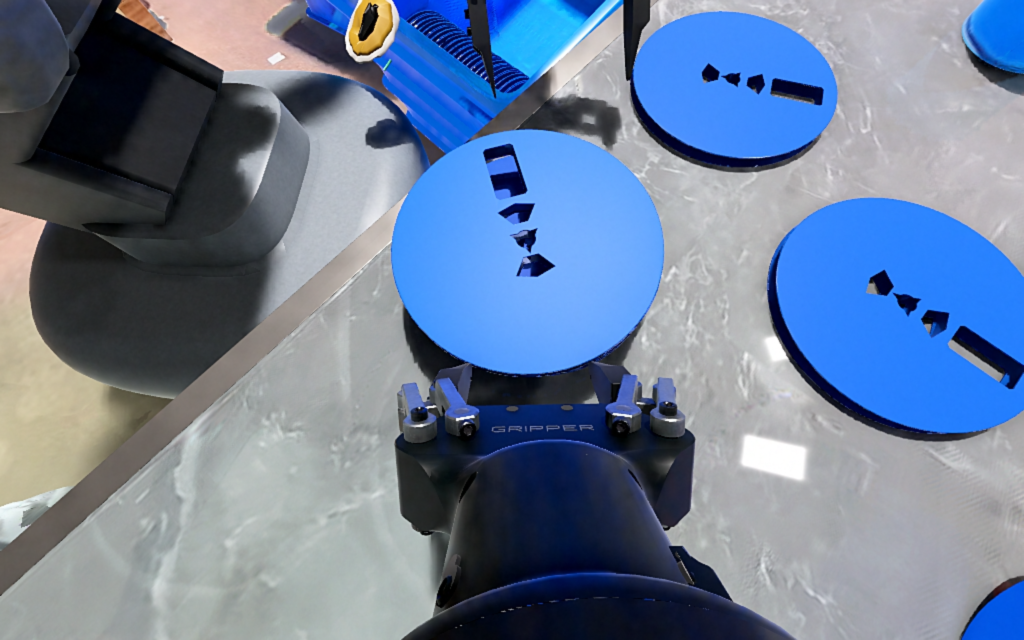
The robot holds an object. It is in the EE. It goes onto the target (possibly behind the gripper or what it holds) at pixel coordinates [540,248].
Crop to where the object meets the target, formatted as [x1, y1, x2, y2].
[310, 0, 830, 520]
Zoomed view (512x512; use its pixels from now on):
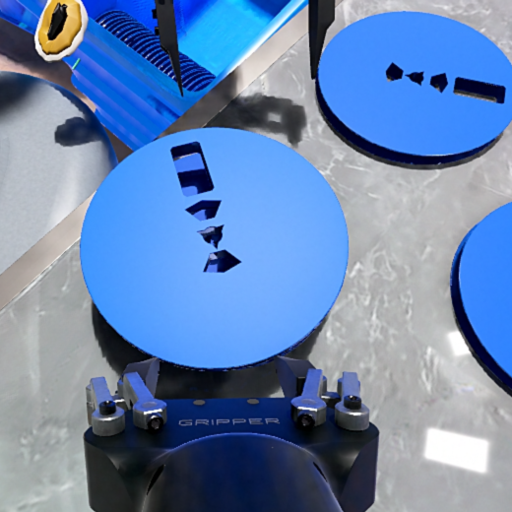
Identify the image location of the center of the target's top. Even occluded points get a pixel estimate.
(226, 244)
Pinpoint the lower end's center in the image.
(212, 243)
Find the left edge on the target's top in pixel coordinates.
(110, 241)
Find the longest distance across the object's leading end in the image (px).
257
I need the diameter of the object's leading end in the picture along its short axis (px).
231
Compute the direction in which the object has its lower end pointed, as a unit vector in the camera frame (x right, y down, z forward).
[0.04, 0.29, 0.95]
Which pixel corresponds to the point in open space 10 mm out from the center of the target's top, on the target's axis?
(227, 237)
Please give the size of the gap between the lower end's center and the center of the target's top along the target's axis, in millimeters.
20
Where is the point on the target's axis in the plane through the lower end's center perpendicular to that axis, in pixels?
(227, 230)
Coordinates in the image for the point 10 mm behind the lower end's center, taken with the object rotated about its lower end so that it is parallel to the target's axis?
(212, 236)
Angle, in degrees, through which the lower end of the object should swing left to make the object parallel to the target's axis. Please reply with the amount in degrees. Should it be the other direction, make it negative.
0
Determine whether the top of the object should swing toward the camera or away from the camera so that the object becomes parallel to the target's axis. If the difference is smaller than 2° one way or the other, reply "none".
none
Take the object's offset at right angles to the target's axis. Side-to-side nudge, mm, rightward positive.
10 mm
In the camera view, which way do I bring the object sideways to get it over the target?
To the right
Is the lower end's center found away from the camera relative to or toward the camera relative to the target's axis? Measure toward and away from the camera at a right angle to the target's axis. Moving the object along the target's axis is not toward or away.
Toward
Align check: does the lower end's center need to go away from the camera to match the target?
Yes
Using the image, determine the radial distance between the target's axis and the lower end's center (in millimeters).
15
